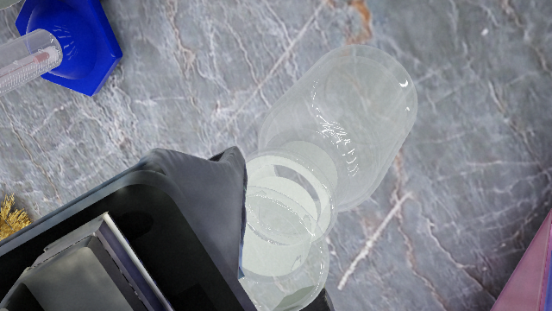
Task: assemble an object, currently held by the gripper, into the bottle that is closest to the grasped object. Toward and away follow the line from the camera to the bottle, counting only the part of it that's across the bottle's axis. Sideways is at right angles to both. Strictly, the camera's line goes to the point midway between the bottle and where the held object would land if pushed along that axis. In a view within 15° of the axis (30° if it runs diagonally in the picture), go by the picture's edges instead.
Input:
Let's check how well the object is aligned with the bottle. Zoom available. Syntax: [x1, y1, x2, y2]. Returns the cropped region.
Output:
[200, 131, 380, 311]
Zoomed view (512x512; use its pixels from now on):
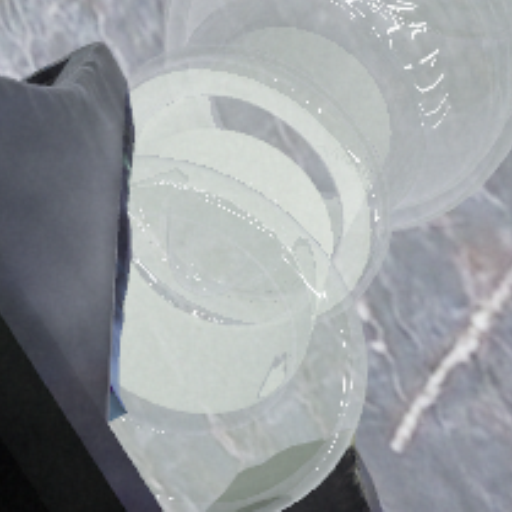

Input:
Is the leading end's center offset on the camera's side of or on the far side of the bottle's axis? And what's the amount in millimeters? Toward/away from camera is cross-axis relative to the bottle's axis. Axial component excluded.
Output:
6 mm to the camera's side

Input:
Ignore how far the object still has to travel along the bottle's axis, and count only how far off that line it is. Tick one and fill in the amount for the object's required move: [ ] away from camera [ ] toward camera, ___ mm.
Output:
Away from camera, 6 mm

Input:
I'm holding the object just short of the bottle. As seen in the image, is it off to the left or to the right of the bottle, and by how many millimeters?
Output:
To the right, 1 mm

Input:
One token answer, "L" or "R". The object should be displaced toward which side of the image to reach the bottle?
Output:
L

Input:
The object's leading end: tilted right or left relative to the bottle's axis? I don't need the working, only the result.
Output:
Left

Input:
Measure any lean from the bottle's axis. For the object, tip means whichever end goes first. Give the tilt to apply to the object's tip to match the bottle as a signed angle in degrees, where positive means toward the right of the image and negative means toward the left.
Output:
+5°

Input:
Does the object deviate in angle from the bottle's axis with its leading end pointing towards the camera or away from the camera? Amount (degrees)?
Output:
9 degrees away

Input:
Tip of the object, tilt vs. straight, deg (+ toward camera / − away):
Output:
-9°

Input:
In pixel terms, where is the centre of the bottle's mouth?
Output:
(231, 200)

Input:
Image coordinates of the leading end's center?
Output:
(223, 229)

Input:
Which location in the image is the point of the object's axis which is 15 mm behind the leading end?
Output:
(180, 308)

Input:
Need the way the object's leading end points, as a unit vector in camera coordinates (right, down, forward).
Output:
[0.27, -0.41, 0.87]

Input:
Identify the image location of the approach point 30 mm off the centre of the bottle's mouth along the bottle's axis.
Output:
(102, 367)

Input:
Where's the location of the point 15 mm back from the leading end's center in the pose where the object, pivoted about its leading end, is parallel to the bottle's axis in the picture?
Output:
(158, 315)
